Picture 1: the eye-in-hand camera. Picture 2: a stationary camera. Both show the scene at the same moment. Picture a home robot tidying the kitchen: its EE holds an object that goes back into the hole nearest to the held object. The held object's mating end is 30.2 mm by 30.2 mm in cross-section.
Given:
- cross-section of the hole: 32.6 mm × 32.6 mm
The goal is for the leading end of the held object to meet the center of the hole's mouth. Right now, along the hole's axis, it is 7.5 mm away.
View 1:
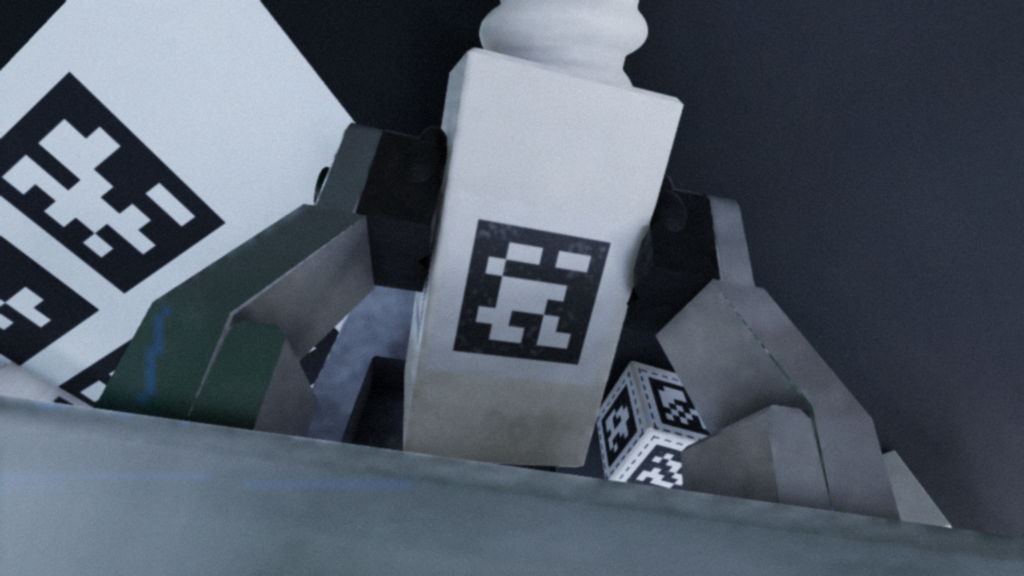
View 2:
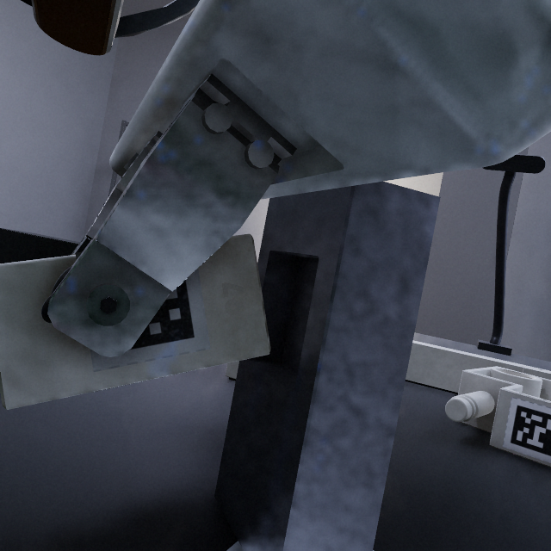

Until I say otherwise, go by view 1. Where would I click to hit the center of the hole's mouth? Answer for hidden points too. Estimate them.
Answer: (435, 423)

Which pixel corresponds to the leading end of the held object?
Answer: (484, 415)

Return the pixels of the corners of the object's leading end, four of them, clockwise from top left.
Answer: (404, 370), (540, 382), (584, 470), (402, 462)

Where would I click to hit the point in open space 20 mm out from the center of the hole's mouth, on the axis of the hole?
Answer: (448, 348)

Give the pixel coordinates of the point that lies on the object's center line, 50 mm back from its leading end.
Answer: (540, 143)

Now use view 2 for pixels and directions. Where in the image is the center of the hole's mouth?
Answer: (280, 313)

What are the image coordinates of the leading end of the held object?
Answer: (245, 295)

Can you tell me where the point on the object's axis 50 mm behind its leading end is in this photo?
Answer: (45, 328)

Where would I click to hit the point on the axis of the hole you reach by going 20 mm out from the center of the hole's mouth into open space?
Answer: (206, 302)

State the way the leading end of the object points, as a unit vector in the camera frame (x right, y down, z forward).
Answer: [0.92, -0.14, 0.35]

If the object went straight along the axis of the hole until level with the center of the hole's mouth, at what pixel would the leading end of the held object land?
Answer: (270, 299)

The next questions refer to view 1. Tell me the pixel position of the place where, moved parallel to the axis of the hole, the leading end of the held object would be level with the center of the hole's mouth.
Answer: (477, 440)

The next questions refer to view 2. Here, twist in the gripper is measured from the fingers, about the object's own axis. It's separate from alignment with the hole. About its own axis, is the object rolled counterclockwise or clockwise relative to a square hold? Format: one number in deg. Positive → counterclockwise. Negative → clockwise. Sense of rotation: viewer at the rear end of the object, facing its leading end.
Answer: 9

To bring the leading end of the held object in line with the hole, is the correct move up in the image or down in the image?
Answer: Down

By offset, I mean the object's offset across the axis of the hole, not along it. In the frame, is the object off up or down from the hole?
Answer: up

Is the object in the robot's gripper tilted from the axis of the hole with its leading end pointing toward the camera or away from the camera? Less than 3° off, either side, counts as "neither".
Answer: neither

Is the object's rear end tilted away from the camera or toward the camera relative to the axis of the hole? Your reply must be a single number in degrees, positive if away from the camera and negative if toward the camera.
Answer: 1

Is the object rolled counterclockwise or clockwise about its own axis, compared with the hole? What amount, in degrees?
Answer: Counterclockwise, 9°

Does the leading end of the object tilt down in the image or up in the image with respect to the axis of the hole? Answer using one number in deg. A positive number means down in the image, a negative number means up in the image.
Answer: -18

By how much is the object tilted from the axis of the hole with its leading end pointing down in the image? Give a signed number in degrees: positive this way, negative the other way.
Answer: -18

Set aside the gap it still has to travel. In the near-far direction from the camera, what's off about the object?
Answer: It's too far from the camera.

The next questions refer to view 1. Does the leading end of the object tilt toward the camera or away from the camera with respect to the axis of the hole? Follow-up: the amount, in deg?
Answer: Toward, 18°
